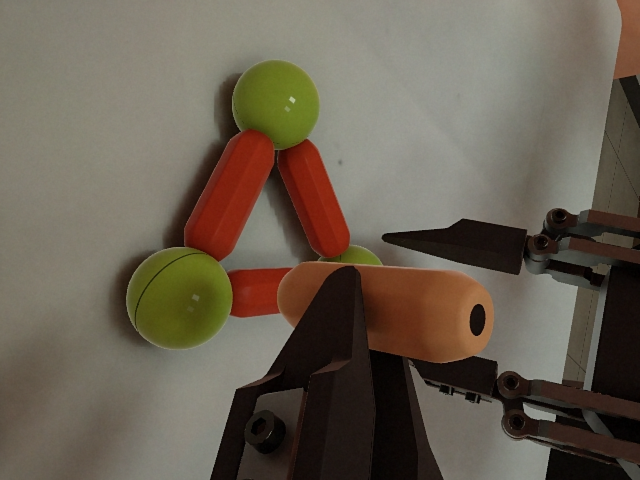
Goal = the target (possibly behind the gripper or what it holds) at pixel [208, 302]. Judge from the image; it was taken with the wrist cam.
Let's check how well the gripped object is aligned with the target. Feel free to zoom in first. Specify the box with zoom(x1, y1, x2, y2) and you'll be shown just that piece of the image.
zoom(130, 170, 350, 390)
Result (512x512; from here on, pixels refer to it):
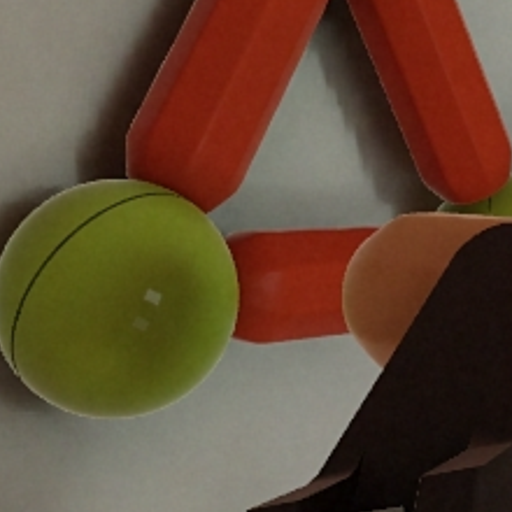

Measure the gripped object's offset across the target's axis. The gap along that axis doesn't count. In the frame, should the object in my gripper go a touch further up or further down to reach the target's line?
down

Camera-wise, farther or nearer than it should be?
Nearer

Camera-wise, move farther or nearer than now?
Farther

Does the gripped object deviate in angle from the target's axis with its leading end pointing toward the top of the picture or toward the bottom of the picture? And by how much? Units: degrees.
Up, 1°

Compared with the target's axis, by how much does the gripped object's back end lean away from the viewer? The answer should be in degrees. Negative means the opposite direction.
1

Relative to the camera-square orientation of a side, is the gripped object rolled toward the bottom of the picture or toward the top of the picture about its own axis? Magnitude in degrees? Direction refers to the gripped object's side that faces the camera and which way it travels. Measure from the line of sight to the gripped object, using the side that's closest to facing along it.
Down, 9°

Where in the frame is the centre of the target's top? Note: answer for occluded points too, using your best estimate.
[182, 307]

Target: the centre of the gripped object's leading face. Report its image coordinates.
[240, 271]

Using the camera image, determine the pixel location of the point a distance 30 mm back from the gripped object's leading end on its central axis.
[405, 294]

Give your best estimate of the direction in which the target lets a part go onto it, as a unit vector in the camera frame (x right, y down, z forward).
[-0.70, 0.00, 0.72]

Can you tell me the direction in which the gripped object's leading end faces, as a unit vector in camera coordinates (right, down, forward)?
[-0.71, -0.02, 0.71]

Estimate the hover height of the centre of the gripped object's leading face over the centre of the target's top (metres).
0.0163 m

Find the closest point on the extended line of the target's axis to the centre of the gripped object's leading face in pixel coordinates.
[253, 317]

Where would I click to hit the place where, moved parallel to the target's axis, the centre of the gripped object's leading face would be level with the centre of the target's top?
[169, 264]
